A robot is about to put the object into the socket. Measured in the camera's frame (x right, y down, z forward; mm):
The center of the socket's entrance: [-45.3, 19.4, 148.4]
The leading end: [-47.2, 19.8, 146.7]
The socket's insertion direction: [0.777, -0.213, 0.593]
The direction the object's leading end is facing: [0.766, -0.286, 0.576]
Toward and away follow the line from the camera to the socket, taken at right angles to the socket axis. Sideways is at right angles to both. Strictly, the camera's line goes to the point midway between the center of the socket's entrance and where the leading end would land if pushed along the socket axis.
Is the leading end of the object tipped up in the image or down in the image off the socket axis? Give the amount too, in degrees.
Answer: Up, 4.1°

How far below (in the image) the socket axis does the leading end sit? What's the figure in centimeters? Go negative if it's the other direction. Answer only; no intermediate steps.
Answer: -0.01

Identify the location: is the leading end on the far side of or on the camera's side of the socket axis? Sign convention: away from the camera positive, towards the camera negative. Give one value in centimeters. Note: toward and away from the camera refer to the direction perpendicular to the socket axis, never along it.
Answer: -0.02

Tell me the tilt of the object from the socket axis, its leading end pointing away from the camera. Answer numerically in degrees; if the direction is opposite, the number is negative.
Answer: -1.3
